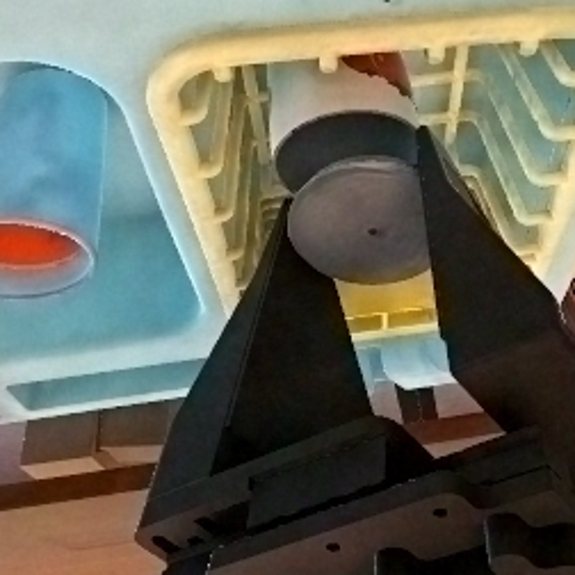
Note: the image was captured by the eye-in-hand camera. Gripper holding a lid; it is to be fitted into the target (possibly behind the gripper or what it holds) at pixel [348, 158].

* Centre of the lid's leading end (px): (372, 210)
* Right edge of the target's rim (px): (420, 146)
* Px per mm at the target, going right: 3.5
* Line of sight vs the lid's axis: 45.6°
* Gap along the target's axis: 14 mm
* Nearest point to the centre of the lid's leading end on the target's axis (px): (355, 201)
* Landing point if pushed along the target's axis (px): (365, 168)
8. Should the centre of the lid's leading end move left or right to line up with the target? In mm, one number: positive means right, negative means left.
-4
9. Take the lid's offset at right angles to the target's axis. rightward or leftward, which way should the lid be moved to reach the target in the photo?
leftward
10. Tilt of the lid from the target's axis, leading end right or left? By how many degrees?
Right, 6.8°
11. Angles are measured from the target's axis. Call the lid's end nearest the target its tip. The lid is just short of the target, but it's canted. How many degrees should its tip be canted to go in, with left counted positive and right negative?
+6.8°
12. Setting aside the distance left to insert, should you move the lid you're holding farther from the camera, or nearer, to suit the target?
Nearer
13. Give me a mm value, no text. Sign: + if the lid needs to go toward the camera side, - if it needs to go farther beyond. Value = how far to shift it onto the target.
6
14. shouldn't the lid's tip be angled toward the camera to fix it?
yes
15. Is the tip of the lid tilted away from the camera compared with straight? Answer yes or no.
yes
